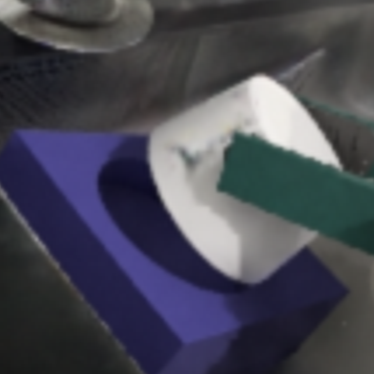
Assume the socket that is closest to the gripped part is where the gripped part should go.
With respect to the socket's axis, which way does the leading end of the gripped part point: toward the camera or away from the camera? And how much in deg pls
1 degree away

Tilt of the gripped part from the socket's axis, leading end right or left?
Left

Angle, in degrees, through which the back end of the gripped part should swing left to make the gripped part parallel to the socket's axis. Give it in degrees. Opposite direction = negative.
16

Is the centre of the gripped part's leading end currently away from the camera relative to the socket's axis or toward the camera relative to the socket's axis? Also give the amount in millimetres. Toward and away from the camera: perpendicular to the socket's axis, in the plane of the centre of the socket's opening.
Unclear from this view: probably between 4.0 mm toward and 11.0 mm away. I'd look again from closer, or from another side.

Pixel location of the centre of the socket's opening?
[179, 223]

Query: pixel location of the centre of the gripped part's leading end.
[211, 202]

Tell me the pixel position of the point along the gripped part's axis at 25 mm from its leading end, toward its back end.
[255, 173]

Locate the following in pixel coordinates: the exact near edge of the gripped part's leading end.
[184, 236]

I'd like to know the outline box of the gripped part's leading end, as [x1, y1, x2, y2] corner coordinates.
[147, 124, 269, 284]

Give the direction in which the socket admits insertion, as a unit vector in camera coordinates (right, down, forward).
[-0.59, 0.79, 0.19]

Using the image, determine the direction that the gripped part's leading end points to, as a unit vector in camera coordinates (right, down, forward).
[-0.78, 0.58, 0.22]

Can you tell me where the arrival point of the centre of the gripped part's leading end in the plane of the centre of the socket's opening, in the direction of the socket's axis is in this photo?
[190, 228]
